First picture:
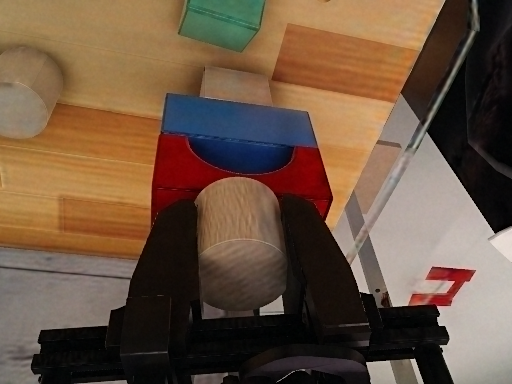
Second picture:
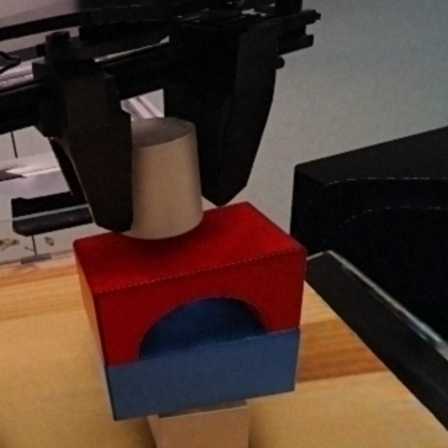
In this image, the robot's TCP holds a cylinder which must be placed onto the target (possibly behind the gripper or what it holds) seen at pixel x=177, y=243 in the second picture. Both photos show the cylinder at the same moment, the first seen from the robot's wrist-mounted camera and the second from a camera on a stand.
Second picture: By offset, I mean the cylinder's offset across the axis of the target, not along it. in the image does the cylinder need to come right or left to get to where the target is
right

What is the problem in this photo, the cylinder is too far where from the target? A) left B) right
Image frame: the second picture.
A

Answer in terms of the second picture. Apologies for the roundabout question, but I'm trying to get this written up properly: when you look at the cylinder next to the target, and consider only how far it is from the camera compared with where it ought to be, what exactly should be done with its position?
Move it closer to the camera

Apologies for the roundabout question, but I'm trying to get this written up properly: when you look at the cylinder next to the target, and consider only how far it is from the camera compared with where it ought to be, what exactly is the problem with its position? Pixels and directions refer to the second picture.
It's too far from the camera

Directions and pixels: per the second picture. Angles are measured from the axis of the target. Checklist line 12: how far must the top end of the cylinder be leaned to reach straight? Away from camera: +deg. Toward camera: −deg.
-5°

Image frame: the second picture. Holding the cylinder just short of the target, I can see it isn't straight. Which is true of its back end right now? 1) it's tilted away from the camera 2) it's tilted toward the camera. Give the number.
1

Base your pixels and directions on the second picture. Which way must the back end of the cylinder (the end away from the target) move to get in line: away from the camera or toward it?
Toward it

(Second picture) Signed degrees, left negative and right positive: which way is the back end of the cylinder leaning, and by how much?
-2°
